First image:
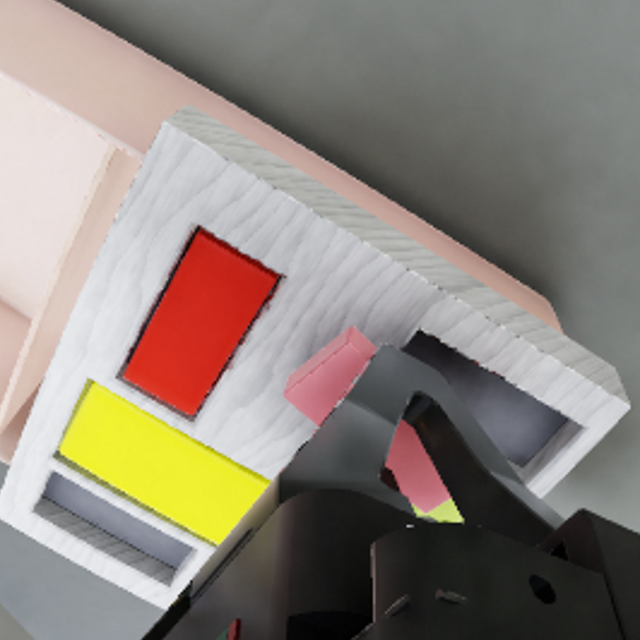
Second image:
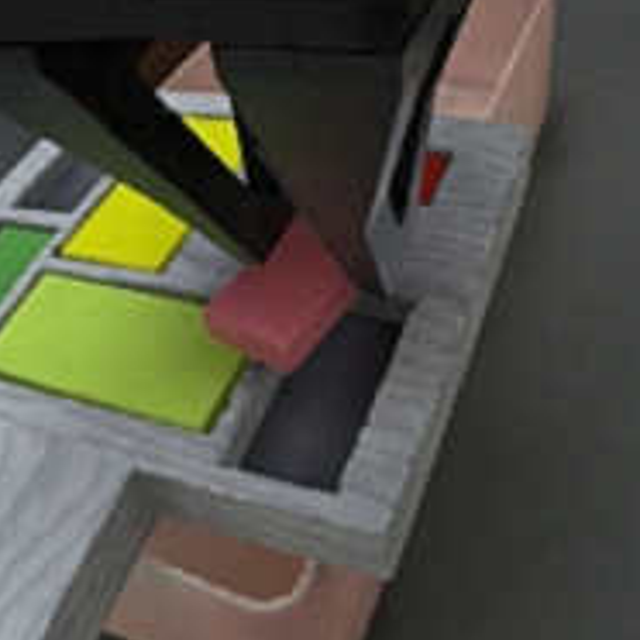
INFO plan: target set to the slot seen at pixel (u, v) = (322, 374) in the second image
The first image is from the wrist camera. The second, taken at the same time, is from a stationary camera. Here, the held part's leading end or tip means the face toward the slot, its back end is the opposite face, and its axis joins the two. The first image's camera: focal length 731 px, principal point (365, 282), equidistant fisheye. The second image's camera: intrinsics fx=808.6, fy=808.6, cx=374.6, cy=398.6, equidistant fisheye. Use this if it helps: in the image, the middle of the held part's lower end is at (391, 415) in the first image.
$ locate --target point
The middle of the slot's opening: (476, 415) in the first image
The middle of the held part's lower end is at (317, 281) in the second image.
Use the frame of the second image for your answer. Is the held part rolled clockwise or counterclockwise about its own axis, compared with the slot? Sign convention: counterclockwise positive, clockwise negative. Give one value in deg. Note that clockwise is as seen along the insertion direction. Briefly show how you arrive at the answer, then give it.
Across its leading end, its midline runs from (277, 266) to (358, 297)
Matched to the slot, that would run from (271, 274) to (364, 289)
So it's rolled about 14° clockwise
=> -14
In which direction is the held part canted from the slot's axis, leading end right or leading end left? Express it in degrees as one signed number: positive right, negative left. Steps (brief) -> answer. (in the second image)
Leading end at (317, 281)
10 mm back along its center line: (309, 242)
If it were straight, that would be at (309, 241)
The difference has a component of 0.7 px left
At about 5.5 px/mm, that's 0.7 / 5.5 = 0.1 mm
Its back end leans asin(0.1 / 10) = 1° that way, so its leading end points right
=> 1
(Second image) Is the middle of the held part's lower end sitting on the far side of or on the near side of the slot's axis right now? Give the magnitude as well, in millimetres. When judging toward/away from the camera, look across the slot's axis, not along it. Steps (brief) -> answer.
The second image: leading end at (317, 281), slot at (322, 374)
The first image: leading end at (391, 415), slot at (476, 415)
Let g be the gap along the axis, d the offset away from the second image's camera, and s the offset to the right in the second image
s ≈ 2.3 mm
In the second image it looks 17.6 mm out along the axis: 0.65 g + 0.76 d - 0.01 s = 17.6
In the first image it looks -17.8 mm across the axis (right is positive): -0.98 d + 0.2 s = -17.8
Solving: g = 5.3 mm, d = 18.6 mm
=> far side, 18.6 mm
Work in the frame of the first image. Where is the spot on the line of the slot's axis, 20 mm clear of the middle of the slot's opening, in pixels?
(481, 474)
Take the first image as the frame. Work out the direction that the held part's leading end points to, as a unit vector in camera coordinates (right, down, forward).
[0.07, -0.44, 0.90]
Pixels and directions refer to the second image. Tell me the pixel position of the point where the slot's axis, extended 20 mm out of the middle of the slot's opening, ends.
(306, 295)
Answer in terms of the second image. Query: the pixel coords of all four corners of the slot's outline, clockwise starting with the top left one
(312, 278), (418, 296), (335, 494), (214, 462)
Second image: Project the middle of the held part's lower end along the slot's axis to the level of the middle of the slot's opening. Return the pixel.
(320, 300)
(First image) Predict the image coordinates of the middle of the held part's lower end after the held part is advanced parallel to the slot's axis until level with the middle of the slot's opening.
(392, 401)
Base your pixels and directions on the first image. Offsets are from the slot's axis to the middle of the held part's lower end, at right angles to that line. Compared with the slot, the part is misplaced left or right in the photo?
Left
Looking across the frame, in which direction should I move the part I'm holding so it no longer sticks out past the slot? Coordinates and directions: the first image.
To the right.
